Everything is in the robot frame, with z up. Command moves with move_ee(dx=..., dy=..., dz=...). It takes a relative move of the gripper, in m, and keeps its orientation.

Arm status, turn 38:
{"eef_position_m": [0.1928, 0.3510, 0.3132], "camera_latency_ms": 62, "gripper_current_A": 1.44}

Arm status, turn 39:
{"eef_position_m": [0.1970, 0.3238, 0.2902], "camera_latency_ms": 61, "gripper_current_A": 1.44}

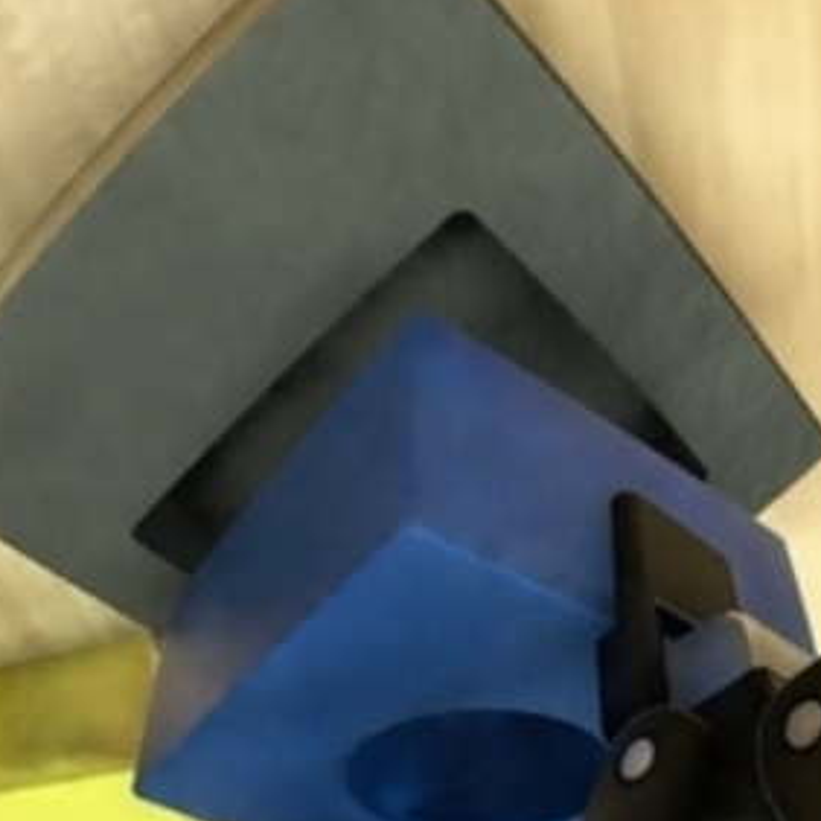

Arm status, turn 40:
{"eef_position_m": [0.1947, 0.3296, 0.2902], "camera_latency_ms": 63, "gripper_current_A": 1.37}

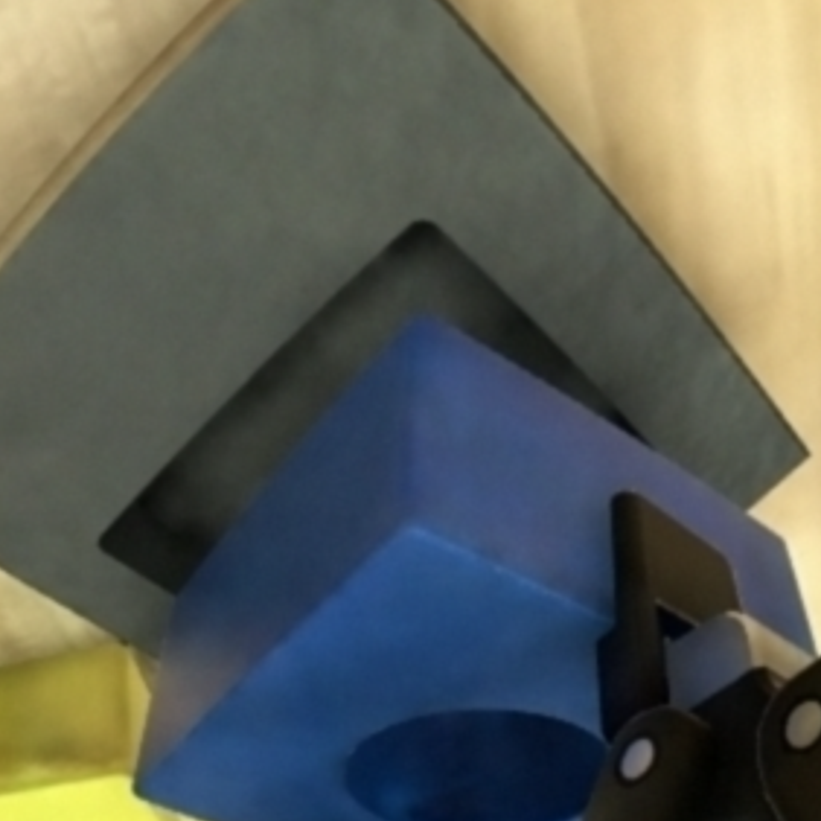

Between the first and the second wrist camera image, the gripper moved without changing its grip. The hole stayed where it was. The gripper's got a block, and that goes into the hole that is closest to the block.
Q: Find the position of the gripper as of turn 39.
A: [0.1970, 0.3238, 0.2902]
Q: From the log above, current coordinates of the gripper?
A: [0.1947, 0.3296, 0.2902]
